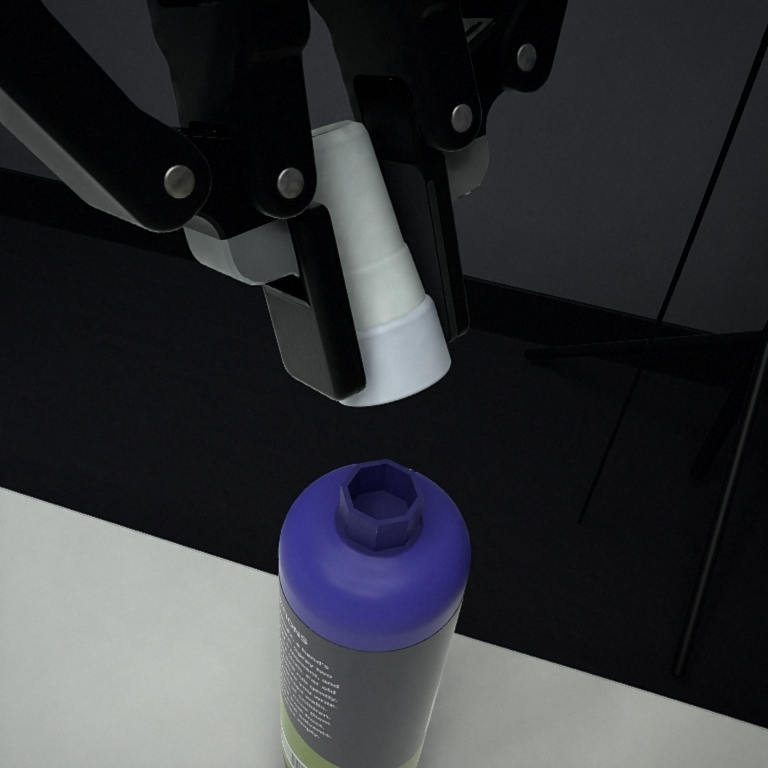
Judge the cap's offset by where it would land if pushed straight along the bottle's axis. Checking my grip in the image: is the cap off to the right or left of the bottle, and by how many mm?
Left, 1 mm
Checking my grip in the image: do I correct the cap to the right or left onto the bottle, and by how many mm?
Right, 1 mm
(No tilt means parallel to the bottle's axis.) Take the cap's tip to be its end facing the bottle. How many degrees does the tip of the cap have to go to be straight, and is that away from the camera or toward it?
25°, away from the camera
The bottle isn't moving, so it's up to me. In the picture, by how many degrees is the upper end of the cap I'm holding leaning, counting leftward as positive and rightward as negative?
23°
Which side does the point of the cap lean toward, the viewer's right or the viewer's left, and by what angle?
The viewer's right, 23°
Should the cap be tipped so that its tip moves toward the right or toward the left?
Its tip should move toward the left.
